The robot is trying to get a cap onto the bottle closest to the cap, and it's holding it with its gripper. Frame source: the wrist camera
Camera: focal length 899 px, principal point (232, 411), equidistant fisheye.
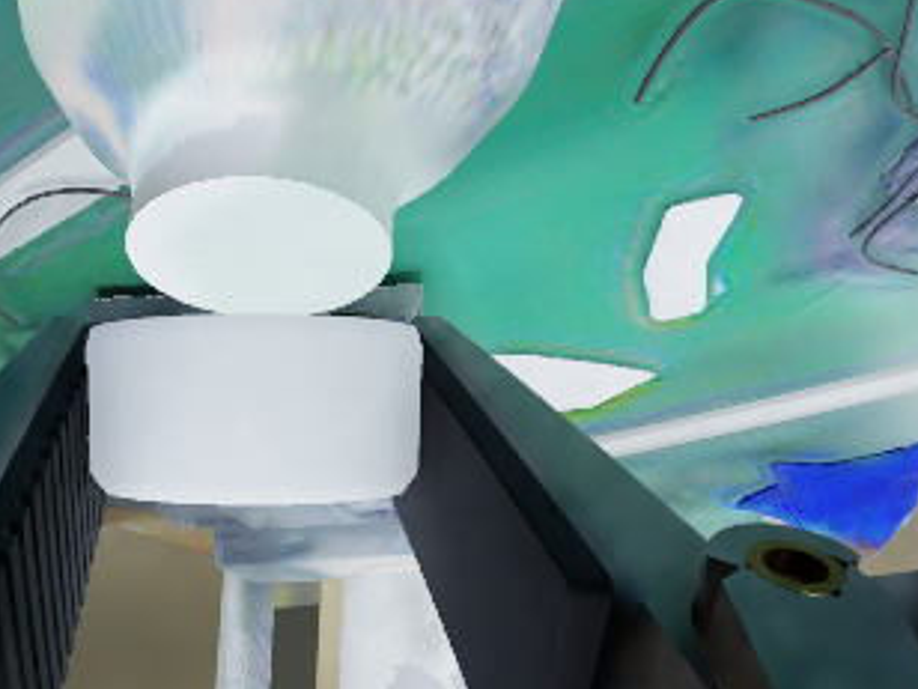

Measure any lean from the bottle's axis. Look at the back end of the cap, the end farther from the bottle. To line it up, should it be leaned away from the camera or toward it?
Toward it
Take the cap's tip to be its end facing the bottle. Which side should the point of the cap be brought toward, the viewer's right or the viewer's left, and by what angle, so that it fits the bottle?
The viewer's right, 4°
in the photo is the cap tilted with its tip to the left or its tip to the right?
left
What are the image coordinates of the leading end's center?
(253, 331)
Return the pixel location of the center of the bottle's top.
(258, 255)
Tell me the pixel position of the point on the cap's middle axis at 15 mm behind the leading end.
(253, 470)
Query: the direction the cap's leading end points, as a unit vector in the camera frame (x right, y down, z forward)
[0.00, -1.00, 0.00]
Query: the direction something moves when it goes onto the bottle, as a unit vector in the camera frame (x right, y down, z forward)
[0.06, -0.93, 0.37]
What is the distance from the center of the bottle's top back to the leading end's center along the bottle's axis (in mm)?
9.7 mm
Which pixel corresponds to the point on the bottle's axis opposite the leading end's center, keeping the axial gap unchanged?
(253, 331)
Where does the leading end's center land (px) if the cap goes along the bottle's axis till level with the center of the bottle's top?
(258, 254)
